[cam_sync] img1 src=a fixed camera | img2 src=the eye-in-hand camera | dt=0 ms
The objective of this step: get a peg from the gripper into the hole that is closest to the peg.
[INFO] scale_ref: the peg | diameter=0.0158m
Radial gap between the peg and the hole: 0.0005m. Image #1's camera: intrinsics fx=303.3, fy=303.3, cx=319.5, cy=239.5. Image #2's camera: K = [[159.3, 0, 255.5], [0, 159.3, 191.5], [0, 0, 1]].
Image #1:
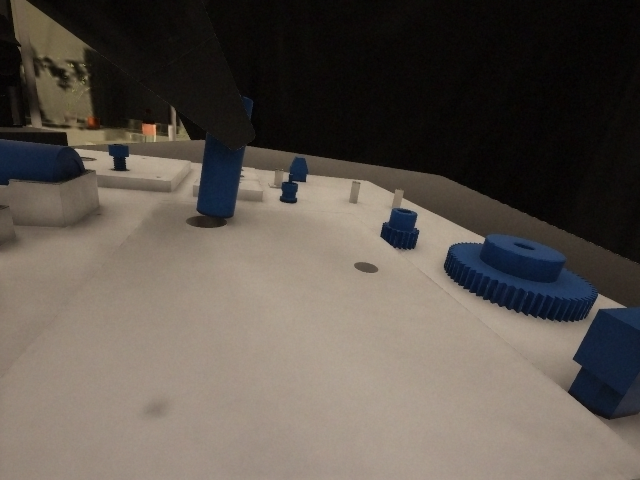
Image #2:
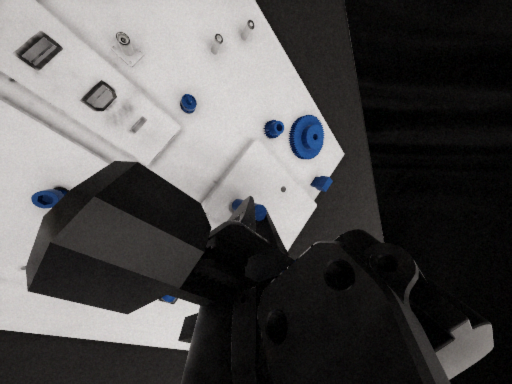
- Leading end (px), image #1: [215, 213]
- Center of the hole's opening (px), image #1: [206, 221]
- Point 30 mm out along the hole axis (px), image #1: [207, 151]
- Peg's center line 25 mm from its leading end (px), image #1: [224, 156]
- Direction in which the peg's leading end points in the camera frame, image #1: [-0.24, 0.93, 0.28]
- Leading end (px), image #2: [237, 205]
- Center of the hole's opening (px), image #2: [235, 207]
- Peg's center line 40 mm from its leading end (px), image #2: [254, 211]
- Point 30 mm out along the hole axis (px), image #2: [245, 214]
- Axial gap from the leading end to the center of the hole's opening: 3.7 mm
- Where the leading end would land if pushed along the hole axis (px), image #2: [236, 204]
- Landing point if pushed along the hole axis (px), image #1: [215, 221]
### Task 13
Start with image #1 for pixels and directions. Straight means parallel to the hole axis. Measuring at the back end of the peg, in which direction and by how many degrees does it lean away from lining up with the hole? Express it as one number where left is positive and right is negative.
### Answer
-7°
